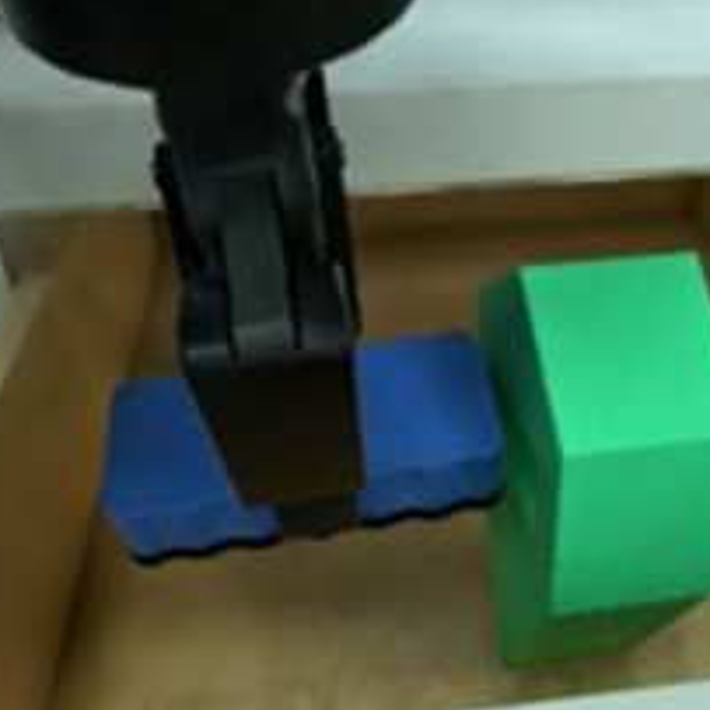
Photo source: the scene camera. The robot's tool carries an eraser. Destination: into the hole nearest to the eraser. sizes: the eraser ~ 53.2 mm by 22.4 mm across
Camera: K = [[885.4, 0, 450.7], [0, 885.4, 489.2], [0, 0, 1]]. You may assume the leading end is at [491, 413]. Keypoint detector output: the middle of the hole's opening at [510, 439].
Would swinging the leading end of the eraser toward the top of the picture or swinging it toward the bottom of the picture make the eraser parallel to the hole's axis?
down

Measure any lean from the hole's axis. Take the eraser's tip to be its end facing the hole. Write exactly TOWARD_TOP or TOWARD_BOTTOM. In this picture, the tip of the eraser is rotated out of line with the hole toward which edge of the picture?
TOWARD_TOP

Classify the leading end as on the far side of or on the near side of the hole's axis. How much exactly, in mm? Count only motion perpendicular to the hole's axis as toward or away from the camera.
Unclear from this view: probably between 3.0 mm to the near side and 17.0 mm to the far side. I'd look again from closer, or from another side.

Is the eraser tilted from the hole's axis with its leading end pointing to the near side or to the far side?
near side

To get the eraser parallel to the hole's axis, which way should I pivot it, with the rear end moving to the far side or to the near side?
near side

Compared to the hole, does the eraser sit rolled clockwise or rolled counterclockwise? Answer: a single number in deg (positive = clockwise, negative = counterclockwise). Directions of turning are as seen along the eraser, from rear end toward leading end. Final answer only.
12

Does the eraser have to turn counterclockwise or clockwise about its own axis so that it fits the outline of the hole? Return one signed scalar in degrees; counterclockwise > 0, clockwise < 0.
12

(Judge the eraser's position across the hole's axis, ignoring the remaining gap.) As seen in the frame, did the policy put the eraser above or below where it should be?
Above

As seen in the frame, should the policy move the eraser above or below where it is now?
Below

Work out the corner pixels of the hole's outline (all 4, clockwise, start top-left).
[490, 356], [537, 462], [533, 533], [489, 422]

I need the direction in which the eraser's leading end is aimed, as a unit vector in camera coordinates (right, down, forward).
[0.98, -0.17, 0.09]

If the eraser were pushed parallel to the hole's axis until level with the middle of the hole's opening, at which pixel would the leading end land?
[502, 412]
